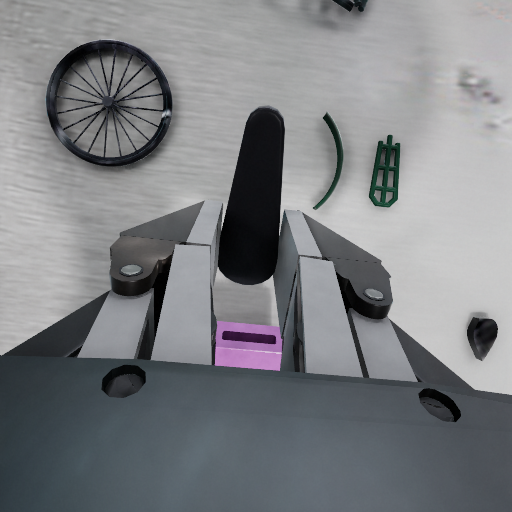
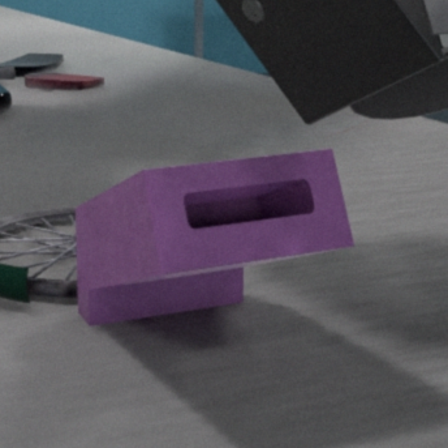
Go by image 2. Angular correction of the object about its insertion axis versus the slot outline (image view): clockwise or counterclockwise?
counterclockwise
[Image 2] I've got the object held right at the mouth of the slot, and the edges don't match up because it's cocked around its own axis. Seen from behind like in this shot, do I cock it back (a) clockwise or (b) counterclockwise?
b
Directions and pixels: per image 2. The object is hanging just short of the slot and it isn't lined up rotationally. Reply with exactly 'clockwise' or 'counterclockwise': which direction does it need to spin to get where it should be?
counterclockwise
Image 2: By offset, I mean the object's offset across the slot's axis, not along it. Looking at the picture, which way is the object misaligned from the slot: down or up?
Up
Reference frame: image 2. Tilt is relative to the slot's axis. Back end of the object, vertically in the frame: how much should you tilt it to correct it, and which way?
12°, down
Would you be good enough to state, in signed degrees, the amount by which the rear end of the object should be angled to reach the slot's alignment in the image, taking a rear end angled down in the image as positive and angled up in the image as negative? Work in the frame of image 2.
+12°
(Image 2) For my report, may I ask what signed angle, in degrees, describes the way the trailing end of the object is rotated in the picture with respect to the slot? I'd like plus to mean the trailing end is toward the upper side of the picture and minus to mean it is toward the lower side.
+12°
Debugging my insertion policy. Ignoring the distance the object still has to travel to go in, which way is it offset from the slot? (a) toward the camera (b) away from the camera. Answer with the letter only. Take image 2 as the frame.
b
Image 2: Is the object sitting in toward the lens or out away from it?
out
